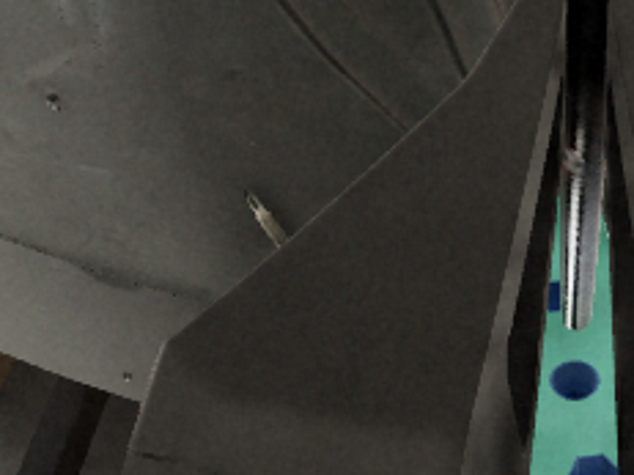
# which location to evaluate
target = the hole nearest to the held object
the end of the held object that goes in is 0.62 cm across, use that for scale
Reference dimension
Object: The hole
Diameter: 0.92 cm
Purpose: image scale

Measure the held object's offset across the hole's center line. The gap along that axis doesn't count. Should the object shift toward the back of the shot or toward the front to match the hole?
Toward the front

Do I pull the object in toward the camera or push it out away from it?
Pull it in toward the camera, 2.5 mm.

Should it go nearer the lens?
Yes
